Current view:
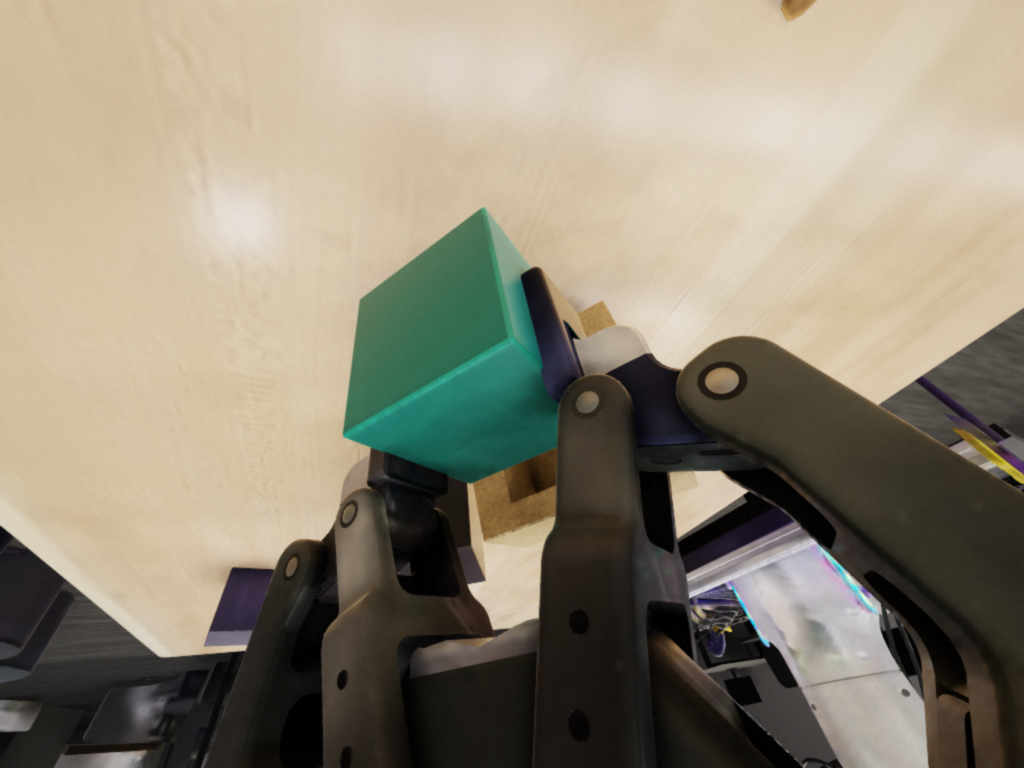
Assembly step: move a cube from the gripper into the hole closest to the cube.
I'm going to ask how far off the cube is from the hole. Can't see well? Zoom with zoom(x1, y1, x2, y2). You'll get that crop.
zoom(380, 260, 740, 620)
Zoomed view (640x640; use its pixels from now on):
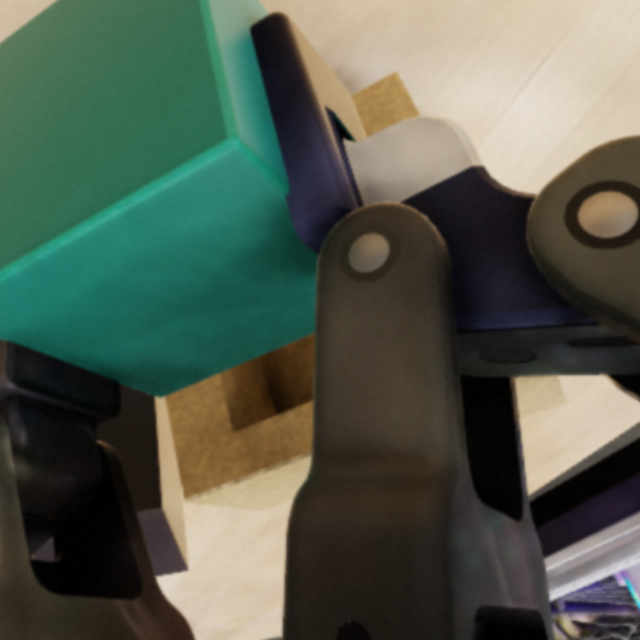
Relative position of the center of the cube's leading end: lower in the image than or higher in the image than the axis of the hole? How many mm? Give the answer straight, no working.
1 mm lower
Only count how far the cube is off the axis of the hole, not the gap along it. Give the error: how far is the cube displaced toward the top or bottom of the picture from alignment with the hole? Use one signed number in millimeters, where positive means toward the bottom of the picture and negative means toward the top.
+1 mm
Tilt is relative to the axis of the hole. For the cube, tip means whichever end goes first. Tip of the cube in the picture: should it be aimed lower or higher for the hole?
higher
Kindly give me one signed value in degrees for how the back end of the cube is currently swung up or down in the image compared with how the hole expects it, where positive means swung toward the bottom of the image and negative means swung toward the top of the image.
-3°
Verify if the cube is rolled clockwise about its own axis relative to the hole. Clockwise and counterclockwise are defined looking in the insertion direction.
yes
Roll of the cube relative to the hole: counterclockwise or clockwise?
clockwise
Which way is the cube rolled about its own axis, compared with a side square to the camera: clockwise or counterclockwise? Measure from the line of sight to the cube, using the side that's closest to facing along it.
clockwise
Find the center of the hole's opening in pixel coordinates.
[300, 286]
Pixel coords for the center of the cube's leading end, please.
[247, 237]
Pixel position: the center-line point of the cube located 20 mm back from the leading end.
[180, 185]
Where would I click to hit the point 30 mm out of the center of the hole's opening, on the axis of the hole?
[236, 234]
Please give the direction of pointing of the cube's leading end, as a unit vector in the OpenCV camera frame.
[0.53, 0.43, 0.73]
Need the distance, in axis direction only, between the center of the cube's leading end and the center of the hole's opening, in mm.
29
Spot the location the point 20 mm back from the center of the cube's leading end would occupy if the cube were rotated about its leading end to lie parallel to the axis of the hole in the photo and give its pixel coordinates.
[189, 189]
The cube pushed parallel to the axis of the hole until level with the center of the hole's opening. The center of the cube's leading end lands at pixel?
[309, 289]
